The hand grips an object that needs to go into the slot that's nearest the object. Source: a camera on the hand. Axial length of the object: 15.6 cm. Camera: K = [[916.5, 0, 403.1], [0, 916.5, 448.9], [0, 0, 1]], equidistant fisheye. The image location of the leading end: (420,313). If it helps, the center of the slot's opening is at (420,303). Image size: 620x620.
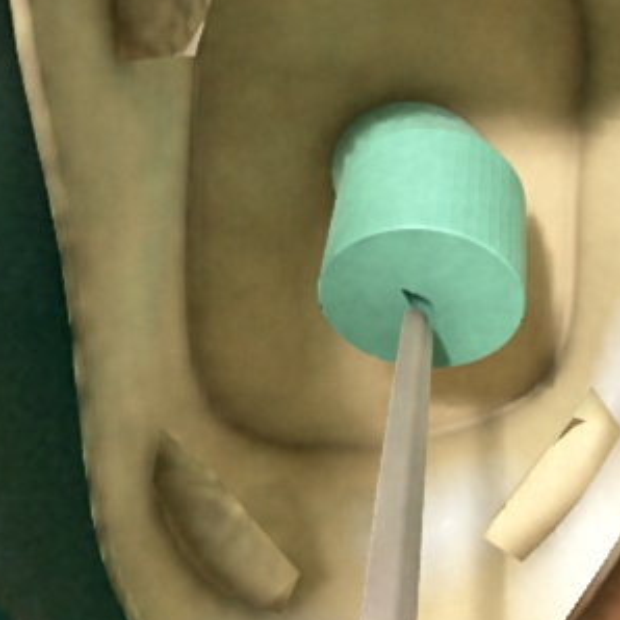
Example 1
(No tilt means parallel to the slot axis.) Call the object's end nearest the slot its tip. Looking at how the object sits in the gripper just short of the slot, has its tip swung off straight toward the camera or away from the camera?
Its tip has swung 18° away from the camera.
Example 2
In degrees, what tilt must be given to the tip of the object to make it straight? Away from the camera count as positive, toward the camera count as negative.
-18°
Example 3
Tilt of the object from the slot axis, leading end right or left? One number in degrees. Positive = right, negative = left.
-1
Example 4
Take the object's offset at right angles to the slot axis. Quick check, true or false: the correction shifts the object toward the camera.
True
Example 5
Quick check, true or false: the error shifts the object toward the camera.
False
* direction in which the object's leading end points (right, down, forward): [0.06, -0.62, 0.78]
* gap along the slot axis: 1 mm
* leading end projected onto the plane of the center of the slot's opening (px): (420,309)
